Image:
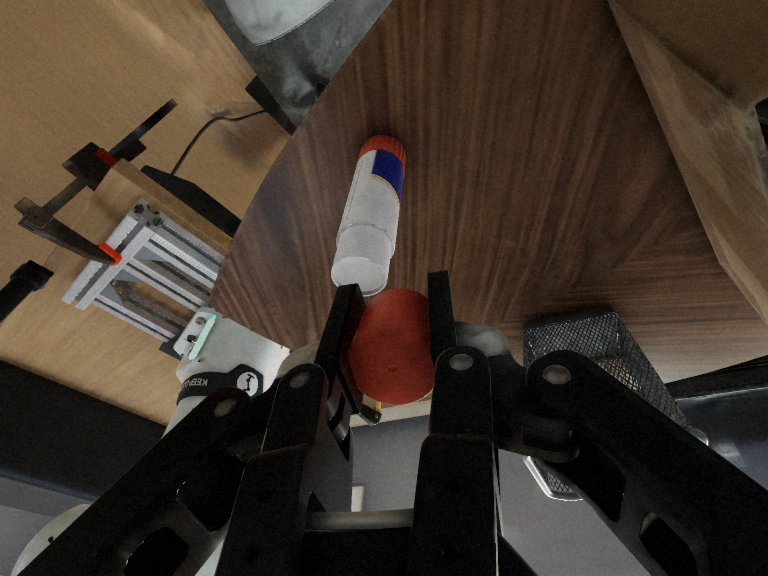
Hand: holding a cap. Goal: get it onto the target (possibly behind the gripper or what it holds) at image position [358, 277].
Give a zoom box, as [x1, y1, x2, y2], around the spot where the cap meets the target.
[230, 230, 540, 540]
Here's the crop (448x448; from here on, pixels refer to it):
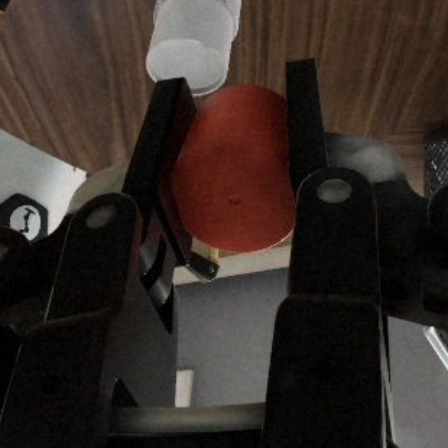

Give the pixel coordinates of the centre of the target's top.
[186, 68]

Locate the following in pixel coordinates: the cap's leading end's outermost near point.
[259, 85]

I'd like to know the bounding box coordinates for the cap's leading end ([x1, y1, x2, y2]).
[192, 83, 305, 184]

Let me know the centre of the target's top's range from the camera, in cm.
15.6 cm

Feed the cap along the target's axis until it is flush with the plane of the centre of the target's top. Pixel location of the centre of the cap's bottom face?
[254, 54]

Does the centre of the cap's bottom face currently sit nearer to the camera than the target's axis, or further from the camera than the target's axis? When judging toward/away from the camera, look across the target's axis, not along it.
Nearer

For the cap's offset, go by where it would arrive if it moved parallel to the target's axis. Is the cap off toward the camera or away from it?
toward

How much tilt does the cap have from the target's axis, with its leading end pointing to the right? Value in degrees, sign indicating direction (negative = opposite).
5

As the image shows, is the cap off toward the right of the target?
Yes

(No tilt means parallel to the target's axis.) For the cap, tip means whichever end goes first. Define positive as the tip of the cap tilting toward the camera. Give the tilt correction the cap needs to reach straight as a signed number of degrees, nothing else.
23

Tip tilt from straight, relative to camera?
23° away from the camera.
